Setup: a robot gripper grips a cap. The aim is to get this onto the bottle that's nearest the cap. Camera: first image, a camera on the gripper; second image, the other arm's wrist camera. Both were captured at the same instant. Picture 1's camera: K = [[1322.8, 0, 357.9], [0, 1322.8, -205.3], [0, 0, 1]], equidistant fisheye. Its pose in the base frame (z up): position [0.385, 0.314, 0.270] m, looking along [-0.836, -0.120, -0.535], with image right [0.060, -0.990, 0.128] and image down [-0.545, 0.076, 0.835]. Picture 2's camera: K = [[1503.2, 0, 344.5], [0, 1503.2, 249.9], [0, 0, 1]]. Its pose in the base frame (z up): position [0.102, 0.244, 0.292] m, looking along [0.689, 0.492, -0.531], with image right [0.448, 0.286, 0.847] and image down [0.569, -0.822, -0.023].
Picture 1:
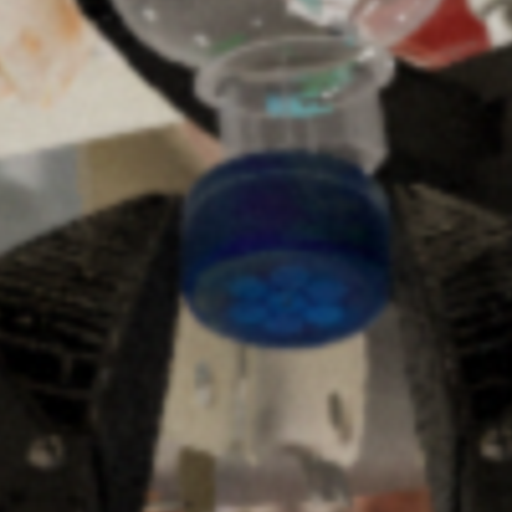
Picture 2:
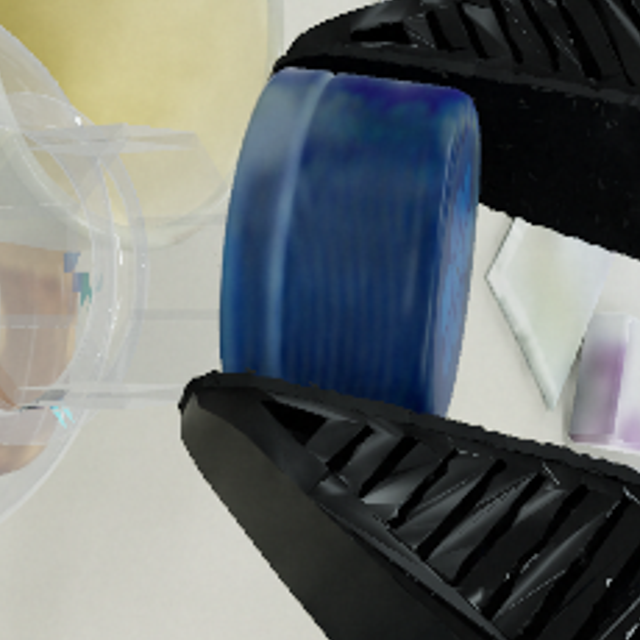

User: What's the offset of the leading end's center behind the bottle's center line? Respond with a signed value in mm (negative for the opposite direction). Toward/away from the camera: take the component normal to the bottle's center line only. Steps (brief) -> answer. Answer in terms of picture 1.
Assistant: Picture 1: leading end at [286, 211], bottle at [305, 167]
Picture 2: leading end at [267, 248], bottle at [161, 266]
Let g be the gap along the axis, d the offset away from picture 1's camera, and s the offset to the right in picture 1
s ≈ -3.7 mm
In picture 1 it looks 6.5 mm out along the axis: 0.96 g + 0.29 d = 6.5
In picture 2 it looks 9.1 mm out along the axis: 0.78 g - 0.53 d - 0.34 s = 9.1
Solving: g = 7.8 mm, d = -3.3 mm
Final answer: -3.3
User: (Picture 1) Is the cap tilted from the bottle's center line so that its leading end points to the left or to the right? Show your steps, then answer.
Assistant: Leading end at [286, 211]
10 mm back along its center line: [286, 265]
If it were straight, that would be at [293, 275]
The difference has a component of 5.9 px to the left
At about 6.77 px/mm, that's 5.9 / 6.77 = 0.9 mm
Its tail end leans asin(0.9 / 10) = 5° that way, so its leading end points to the right
Final answer: Right
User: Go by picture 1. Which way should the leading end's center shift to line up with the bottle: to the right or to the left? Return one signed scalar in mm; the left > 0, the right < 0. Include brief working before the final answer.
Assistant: Leading end at [286, 211], bottle at [305, 167]
Gap along the axis ≈ 7.8 mm
Pushed straight on, it lands at [280, 163]
Its miss has a component of 24.1 px to the left
Scale that way ≈ 6.46 px/mm
Offset = 24.1 / 6.46 = 3.7 mm
Final answer: -3.7
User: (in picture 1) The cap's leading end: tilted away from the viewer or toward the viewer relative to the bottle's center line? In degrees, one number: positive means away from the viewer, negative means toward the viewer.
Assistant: 23
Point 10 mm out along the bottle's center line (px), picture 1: [312, 228]
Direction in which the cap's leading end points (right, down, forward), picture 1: [-0.04, -0.57, 0.82]
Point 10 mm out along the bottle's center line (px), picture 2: [256, 263]
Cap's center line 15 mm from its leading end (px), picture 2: [439, 266]
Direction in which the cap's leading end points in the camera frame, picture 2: [-0.98, -0.11, 0.18]
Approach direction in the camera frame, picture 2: [-0.85, 0.02, 0.53]
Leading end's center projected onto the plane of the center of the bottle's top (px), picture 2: [196, 250]
